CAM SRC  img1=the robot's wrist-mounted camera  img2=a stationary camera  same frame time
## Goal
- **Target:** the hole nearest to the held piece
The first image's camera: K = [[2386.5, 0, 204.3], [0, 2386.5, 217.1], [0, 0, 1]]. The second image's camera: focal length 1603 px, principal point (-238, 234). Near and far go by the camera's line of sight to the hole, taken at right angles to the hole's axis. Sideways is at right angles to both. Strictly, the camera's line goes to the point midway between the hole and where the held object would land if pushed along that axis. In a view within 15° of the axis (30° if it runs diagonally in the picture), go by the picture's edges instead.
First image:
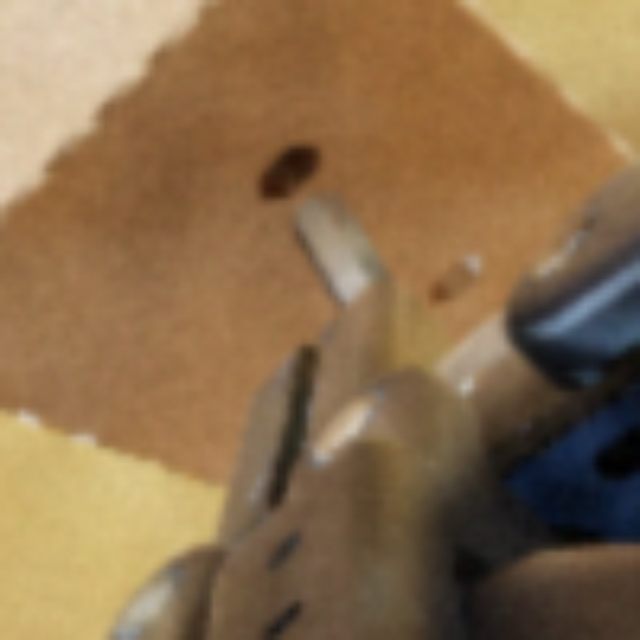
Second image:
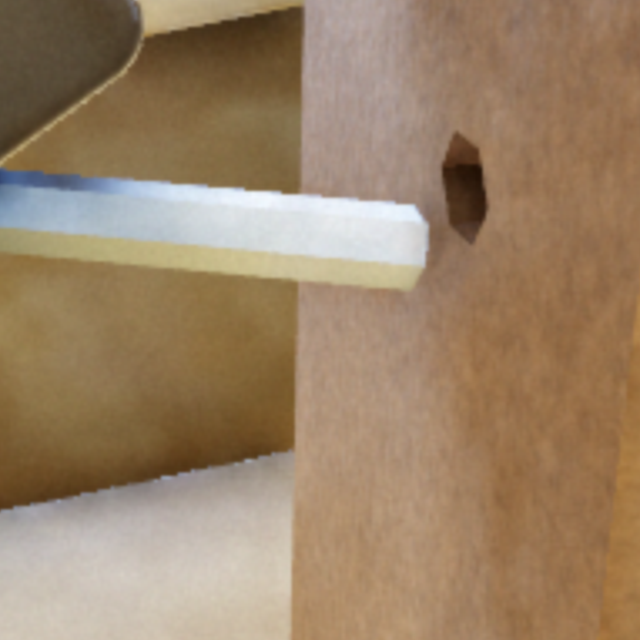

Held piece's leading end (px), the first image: (315, 212)
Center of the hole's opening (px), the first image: (288, 173)
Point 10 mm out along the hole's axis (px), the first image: (357, 251)
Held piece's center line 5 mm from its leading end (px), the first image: (340, 252)
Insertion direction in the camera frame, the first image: [-0.56, -0.67, 0.49]
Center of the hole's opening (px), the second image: (463, 188)
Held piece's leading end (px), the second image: (415, 248)
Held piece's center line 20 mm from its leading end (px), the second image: (95, 218)
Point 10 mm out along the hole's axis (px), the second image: (299, 205)
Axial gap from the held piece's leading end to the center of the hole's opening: 2.3 mm
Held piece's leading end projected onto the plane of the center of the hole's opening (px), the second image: (452, 244)
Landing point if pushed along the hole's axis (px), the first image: (300, 195)

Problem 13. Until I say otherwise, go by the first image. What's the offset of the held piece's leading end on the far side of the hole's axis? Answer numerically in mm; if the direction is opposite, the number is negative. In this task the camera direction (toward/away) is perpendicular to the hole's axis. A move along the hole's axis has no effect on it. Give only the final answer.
+4.4

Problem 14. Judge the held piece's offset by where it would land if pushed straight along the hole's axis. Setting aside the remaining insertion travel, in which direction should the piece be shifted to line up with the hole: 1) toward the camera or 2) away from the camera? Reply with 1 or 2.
1

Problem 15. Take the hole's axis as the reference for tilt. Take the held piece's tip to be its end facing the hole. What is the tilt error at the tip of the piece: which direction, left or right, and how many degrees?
Right, 8°

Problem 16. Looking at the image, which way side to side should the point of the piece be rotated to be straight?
Left

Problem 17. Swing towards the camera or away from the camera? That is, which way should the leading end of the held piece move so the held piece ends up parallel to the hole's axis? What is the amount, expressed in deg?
Towards, 8°

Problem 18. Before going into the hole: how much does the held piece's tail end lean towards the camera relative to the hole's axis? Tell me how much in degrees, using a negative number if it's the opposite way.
+8

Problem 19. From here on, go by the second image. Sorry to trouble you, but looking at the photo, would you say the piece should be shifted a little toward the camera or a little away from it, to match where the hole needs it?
toward

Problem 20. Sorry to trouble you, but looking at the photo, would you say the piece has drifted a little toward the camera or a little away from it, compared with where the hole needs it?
away
